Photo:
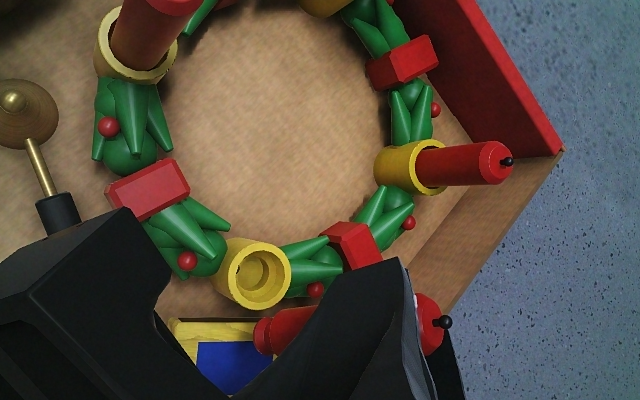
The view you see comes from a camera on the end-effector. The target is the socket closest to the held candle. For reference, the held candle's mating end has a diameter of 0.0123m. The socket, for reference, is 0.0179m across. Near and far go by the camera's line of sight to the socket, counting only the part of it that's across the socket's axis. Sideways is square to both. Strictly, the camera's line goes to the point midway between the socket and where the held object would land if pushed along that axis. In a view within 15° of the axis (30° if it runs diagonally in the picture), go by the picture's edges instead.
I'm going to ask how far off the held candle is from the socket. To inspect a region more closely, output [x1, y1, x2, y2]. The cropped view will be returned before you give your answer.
[180, 180, 400, 400]
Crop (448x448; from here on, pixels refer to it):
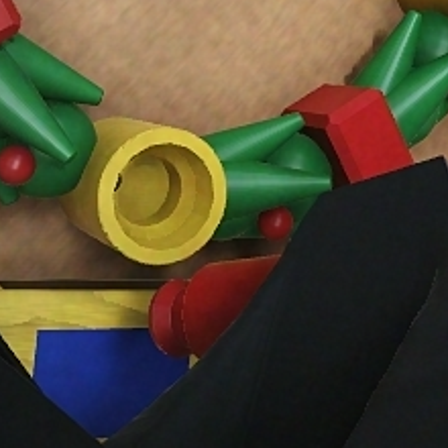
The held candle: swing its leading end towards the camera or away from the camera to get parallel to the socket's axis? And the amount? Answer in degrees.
away, 16 degrees
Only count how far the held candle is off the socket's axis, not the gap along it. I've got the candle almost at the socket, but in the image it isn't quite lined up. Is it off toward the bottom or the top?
bottom
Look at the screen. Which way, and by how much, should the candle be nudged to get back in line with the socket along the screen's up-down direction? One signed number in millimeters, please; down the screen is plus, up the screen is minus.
-17 mm
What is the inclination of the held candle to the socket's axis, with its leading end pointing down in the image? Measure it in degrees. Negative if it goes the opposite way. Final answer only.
24
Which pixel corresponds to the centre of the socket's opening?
[164, 196]
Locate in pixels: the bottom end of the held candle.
[171, 318]
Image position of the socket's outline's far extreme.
[207, 219]
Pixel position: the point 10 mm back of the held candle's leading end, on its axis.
[217, 315]
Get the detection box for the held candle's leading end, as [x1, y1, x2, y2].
[144, 280, 197, 357]
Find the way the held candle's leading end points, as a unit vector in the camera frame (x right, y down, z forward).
[-0.78, 0.22, 0.59]
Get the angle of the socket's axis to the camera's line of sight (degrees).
22 degrees
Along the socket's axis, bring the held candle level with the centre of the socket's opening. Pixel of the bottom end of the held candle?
[143, 299]
